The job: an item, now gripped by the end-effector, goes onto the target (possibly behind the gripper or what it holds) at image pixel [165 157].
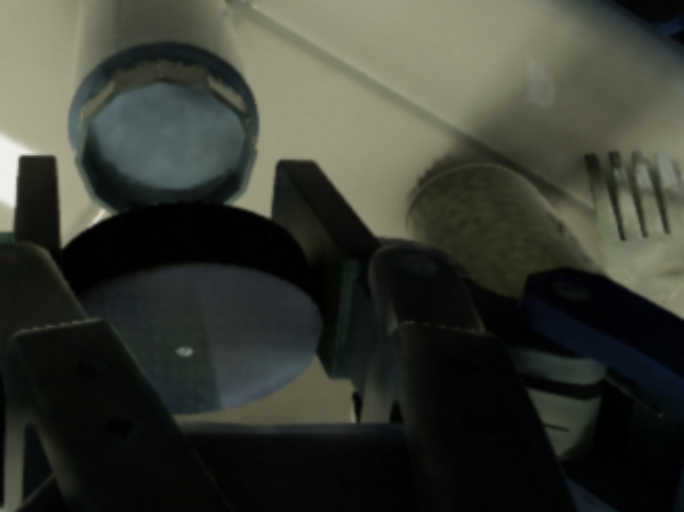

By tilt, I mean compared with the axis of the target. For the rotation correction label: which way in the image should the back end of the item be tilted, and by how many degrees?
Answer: Left, 2°

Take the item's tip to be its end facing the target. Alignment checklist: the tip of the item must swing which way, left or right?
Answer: right

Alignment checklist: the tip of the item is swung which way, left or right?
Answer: left

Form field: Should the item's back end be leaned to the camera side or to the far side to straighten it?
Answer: The back end should be leaned 16° to the camera side.

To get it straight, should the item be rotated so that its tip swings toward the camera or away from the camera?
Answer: Away from the camera

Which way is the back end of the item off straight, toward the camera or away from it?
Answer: Away from the camera, by 16°.

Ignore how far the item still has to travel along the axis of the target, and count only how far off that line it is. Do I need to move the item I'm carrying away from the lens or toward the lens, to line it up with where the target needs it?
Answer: I need to move it toward the lens.

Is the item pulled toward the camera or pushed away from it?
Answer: pushed
